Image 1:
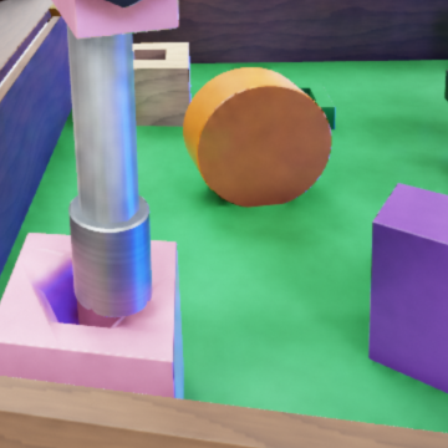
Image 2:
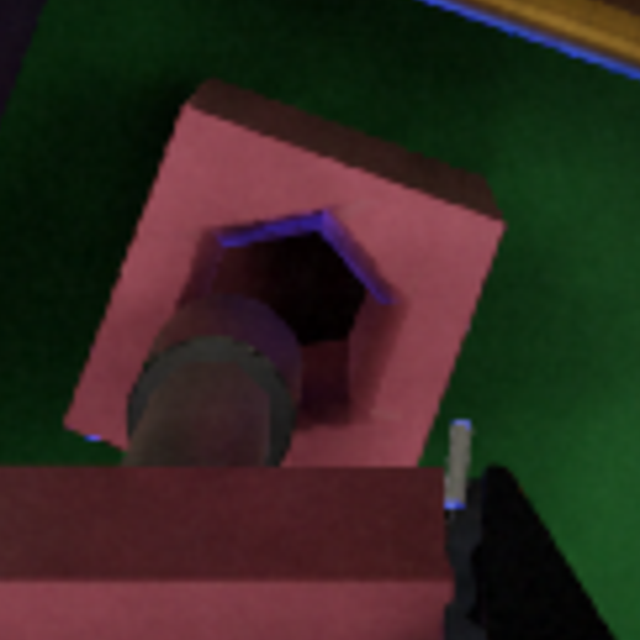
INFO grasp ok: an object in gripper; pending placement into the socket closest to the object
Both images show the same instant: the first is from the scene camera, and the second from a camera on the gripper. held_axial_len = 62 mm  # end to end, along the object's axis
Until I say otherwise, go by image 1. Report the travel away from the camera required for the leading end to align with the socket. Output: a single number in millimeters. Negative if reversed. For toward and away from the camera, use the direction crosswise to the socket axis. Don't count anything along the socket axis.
3.8
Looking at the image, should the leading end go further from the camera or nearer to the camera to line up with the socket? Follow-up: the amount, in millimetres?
Further, 3.8 mm
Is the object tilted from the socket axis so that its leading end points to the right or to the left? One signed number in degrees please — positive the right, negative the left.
-1
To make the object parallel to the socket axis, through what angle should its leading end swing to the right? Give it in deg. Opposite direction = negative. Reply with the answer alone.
1
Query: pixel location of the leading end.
(113, 290)
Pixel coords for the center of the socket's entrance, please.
(89, 286)
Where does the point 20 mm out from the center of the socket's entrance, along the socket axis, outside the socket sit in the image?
(78, 169)
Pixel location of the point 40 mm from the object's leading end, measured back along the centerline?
(99, 31)
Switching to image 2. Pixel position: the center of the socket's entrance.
(285, 326)
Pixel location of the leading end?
(225, 369)
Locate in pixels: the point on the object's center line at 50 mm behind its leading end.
(150, 610)
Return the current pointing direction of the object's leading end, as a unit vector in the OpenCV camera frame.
[-0.01, 0.00, 1.00]
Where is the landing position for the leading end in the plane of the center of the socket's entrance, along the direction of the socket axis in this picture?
(227, 363)
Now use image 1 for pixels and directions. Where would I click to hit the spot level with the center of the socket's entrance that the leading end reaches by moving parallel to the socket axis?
(114, 302)
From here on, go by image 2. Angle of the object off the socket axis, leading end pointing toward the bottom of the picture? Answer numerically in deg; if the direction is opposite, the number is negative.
-1
